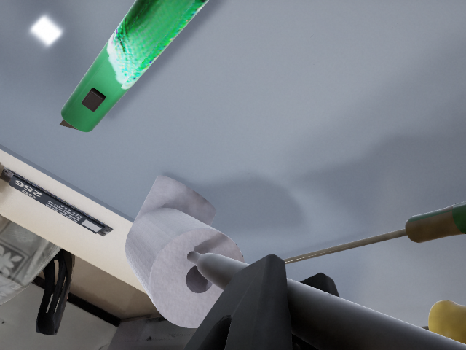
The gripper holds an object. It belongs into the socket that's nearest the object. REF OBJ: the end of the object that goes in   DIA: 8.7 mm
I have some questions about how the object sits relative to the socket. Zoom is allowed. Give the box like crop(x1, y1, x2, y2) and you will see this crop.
crop(120, 200, 240, 320)
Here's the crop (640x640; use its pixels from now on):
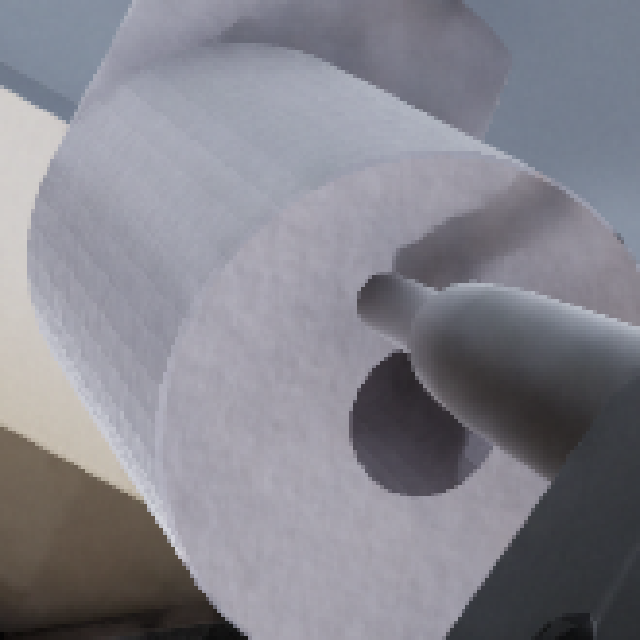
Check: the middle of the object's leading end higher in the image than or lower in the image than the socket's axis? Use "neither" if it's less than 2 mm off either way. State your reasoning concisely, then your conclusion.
Leading end at [385, 303], socket at [426, 419]
Gap along the axis ≈ 3.1 mm
Pushed straight in, it lands at [372, 293]
Its miss has a component of 131.7 px up in the image
Scale that way ≈ 14.66 px/mm
Offset = 131.7 / 14.66 = 9.0 mm
Final answer: higher
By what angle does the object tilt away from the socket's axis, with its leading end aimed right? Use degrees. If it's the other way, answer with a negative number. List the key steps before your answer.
Leading end at [385, 303]
30 mm back along its center line: [533, 375]
If it were straight, that would be at [540, 427]
The difference has a component of 6.0 px left
At about 17.44 px/mm, that's 6.0 / 17.44 = 0.3 mm
Its rear end leans asin(0.3 / 30) = 1° that way, so its leading end points right
Final answer: 1
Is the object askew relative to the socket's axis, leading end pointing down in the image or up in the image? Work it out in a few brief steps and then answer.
Leading end at [385, 303]
30 mm back along its center line: [533, 375]
If it were straight, that would be at [540, 427]
The difference has a component of 52.1 px up in the image
At about 18.12 px/mm, that's 52.1 / 18.12 = 2.9 mm
Its rear end leans asin(2.9 / 30) = 6° that way, so its leading end points down in the image
Final answer: down
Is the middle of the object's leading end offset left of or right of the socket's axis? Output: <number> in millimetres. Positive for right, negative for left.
-3.7
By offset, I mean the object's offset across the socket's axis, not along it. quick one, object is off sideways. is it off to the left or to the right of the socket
to the left
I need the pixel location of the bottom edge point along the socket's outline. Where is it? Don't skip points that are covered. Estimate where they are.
[426, 497]
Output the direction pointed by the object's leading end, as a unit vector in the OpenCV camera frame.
[-0.35, 0.04, 0.94]
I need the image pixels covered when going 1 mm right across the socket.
14.2
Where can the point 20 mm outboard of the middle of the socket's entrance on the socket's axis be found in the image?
[524, 508]
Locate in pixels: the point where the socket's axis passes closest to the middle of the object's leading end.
[439, 432]
